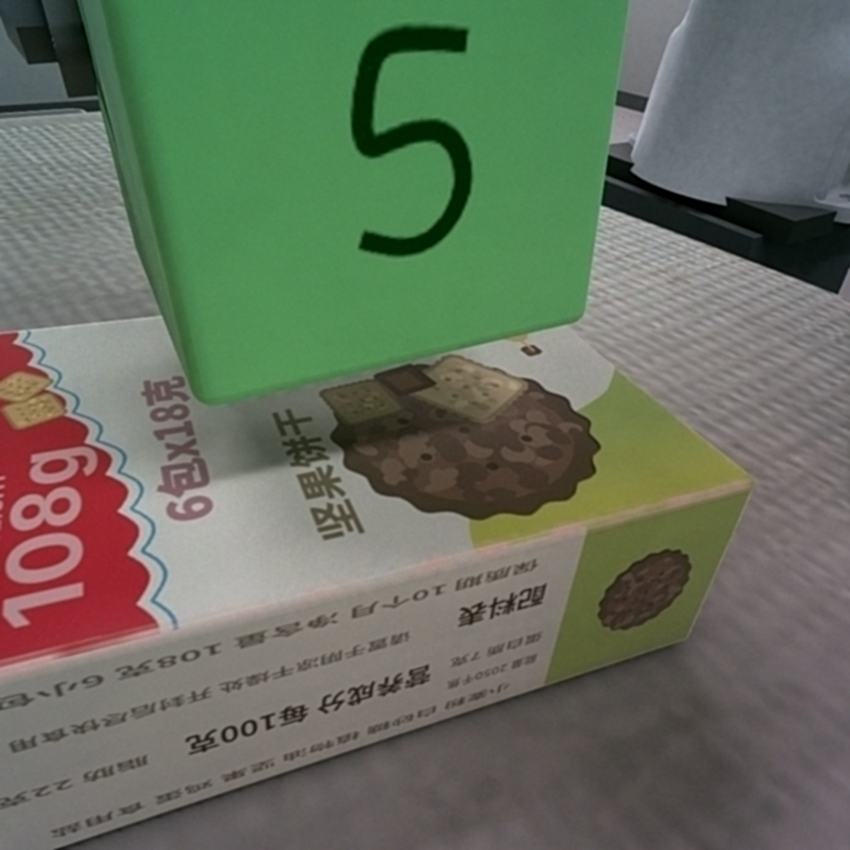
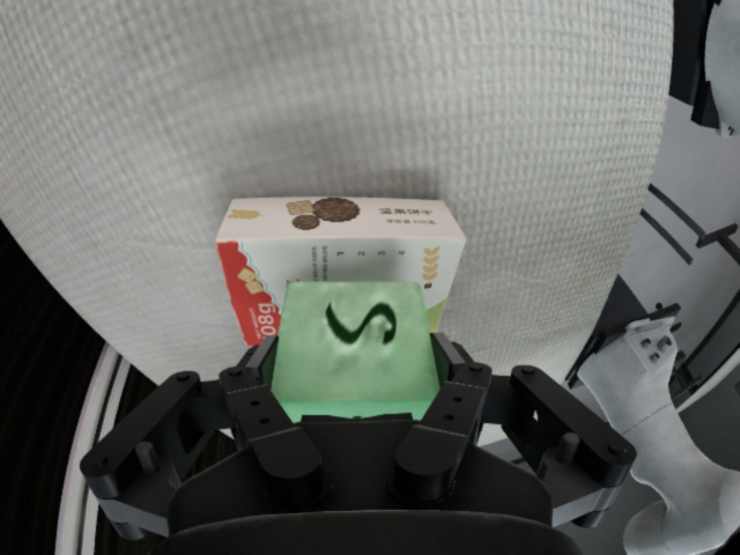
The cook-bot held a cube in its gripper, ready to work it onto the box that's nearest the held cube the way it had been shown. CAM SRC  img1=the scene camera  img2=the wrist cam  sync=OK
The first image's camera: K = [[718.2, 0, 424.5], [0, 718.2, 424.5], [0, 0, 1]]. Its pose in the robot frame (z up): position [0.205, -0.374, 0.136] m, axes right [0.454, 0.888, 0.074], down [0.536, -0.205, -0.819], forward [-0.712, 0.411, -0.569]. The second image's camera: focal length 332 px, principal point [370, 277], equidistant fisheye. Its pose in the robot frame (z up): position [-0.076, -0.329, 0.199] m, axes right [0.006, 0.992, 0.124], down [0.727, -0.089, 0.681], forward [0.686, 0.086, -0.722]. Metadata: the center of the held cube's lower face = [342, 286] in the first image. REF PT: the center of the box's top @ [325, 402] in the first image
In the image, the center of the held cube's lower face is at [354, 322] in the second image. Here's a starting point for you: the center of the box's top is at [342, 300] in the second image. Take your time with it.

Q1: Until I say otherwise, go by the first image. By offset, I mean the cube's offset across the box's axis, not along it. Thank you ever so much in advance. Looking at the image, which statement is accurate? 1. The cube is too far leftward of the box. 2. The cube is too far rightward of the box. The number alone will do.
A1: 2
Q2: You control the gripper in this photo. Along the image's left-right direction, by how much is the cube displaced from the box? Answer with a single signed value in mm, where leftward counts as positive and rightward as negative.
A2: -3.6 mm
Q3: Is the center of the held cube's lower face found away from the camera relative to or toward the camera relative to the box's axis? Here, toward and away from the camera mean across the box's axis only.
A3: Away
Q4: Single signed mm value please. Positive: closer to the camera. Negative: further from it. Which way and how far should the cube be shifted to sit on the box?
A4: 7.1
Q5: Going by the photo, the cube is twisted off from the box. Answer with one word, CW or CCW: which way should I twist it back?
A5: CW
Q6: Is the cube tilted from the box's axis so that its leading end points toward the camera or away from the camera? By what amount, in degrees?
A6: Away, 1°
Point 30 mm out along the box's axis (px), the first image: [324, 269]
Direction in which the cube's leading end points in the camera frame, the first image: [0.00, 0.81, 0.59]
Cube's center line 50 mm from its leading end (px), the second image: [356, 397]
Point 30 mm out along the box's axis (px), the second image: [346, 337]
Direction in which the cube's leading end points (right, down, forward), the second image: [-0.04, -0.68, 0.74]
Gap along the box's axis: 23.6 mm
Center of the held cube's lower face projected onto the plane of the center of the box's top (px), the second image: [351, 293]
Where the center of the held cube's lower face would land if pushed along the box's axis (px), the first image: [341, 384]
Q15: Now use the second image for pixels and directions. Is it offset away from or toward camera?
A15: Toward
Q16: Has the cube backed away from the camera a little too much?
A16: No
